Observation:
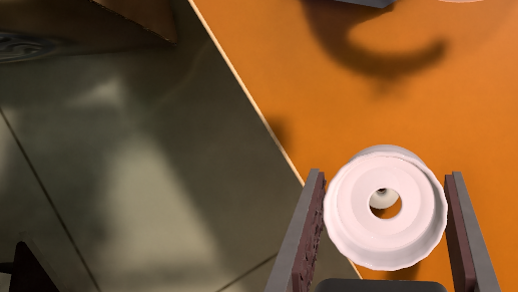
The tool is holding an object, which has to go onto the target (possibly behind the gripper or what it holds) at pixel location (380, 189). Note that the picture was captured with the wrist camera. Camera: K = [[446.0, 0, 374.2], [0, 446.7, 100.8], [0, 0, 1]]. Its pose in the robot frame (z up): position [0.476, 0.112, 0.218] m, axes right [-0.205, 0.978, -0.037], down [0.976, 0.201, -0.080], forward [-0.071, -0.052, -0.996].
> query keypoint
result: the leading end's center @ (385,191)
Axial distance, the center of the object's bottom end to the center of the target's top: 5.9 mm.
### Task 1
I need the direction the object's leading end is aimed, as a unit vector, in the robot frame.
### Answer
[-0.21, -0.04, -0.98]
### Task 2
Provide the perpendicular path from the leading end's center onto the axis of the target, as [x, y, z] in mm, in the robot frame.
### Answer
[0.1, -2.3, 0.0]
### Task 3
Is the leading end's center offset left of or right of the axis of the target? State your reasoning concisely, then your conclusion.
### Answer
Leading end at (385,191), target at (380,189)
Gap along the axis ≈ 5.9 mm
Pushed straight on, it lands at (385,190)
Its miss has a component of 5.1 px right
Scale that way ≈ 2.27 px/mm
Offset = 5.1 / 2.27 = 2.2 mm
So: Right
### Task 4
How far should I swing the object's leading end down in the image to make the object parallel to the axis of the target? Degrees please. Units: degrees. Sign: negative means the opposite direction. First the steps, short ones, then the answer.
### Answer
Leading end at (385,191)
20 mm back along its center line: (384,209)
If it were straight, that would be at (384,198)
The difference has a component of 11.6 px down in the image
At about 2.65 px/mm, that's 11.6 / 2.65 = 4.4 mm
Its tail end leans asin(4.4 / 20) = 13° that way, so its leading end points up in the image
So: 13
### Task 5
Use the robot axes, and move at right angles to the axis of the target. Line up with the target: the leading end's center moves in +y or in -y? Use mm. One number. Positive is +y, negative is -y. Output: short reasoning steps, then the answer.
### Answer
Move right ≈ -2.2 mm, along [-0.20, 0.98, 0.00]
Move down in the image ≈ -0.4 mm, along [0.98, 0.20, 0.00]
y: -2.2 × 0.98 + -0.4 × 0.2 = -2.2 mm
So: -2.2
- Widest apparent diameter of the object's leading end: 97 px
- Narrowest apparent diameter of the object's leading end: 93 px
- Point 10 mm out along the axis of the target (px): (380,192)
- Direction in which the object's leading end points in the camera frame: [0.04, -0.14, 0.99]
